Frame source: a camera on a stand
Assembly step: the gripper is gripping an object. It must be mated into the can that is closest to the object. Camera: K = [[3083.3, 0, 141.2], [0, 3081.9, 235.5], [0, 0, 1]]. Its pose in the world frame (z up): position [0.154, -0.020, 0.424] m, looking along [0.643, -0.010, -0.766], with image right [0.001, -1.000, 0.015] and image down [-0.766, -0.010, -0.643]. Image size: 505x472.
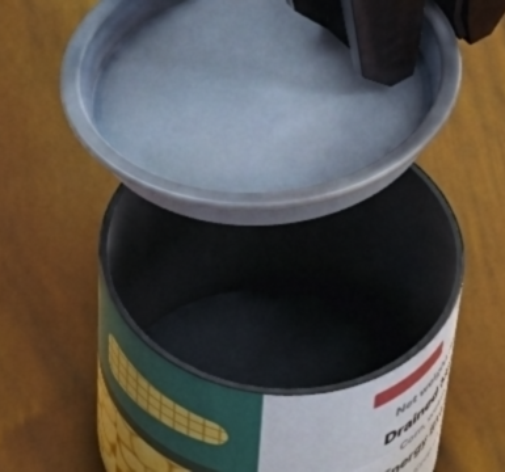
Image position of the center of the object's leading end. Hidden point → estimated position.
[262, 104]

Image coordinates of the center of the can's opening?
[281, 249]

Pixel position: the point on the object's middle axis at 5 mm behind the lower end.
[260, 82]

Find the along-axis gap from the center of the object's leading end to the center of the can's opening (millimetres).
36

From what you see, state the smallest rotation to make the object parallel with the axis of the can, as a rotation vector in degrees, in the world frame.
[5, -6, 0]

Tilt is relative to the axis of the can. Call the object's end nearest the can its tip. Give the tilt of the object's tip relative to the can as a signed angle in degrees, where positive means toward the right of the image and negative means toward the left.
+5°

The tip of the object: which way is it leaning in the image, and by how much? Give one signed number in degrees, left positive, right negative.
-5°

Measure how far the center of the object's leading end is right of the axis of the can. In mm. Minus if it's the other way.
-5

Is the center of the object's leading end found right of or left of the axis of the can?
left

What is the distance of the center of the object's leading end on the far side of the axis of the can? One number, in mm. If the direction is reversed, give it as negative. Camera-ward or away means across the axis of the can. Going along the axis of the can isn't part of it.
2

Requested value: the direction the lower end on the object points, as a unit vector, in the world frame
[-0.10, -0.09, -0.99]

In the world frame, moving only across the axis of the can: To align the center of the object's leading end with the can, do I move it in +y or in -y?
-y

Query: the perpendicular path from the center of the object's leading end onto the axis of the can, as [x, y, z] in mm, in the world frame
[-2.0, -5.0, 0.0]

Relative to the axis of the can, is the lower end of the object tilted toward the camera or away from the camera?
toward

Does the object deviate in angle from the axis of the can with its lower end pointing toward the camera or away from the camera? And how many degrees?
5° toward

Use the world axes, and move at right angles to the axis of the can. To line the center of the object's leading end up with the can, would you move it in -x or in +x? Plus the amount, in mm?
2 mm -x

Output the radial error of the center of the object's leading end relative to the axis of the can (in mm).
5
